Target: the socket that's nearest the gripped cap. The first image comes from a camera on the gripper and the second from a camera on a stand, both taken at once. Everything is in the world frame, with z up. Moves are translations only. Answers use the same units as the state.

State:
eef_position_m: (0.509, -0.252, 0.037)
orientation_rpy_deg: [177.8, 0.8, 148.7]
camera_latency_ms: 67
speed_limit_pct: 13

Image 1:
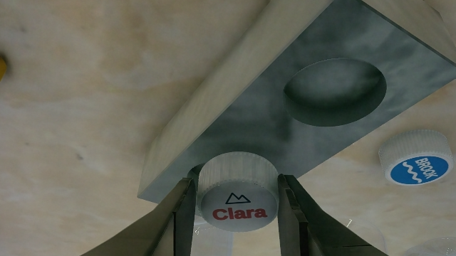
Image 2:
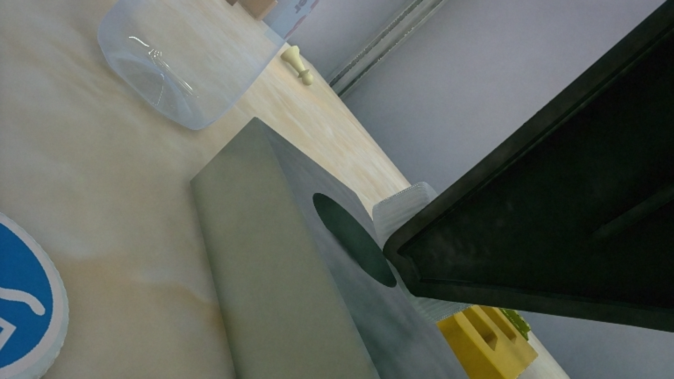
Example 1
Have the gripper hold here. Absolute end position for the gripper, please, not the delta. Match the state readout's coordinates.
(0.509, -0.252, 0.037)

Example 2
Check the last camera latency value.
67 ms

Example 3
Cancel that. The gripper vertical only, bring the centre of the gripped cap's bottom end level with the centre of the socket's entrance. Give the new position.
(0.509, -0.252, 0.030)
